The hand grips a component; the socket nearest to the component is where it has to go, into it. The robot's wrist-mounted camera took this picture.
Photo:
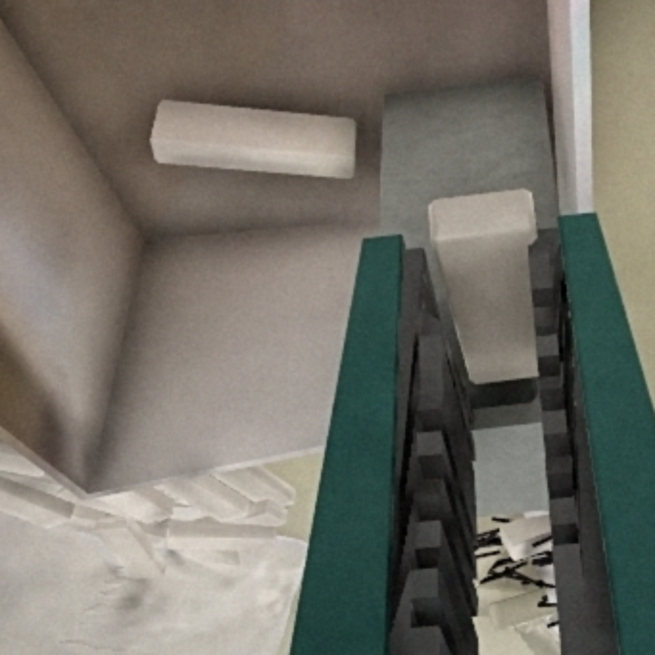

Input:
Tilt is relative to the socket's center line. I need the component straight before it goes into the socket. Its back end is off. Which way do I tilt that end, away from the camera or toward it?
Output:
Away from the camera.

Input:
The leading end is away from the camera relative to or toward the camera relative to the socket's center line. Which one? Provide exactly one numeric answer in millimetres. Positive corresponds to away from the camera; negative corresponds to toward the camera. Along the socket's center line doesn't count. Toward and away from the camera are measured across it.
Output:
2

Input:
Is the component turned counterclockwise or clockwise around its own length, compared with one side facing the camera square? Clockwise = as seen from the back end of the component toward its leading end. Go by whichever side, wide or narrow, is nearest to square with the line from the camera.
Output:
Clockwise
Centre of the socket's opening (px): [491, 383]
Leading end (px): [508, 363]
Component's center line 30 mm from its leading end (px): [484, 225]
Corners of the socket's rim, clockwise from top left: [446, 366], [534, 356], [538, 401], [447, 412]
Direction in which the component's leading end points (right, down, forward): [0.05, 0.45, 0.89]
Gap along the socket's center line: 1 mm
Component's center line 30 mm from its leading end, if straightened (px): [475, 205]
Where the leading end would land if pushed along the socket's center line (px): [509, 367]
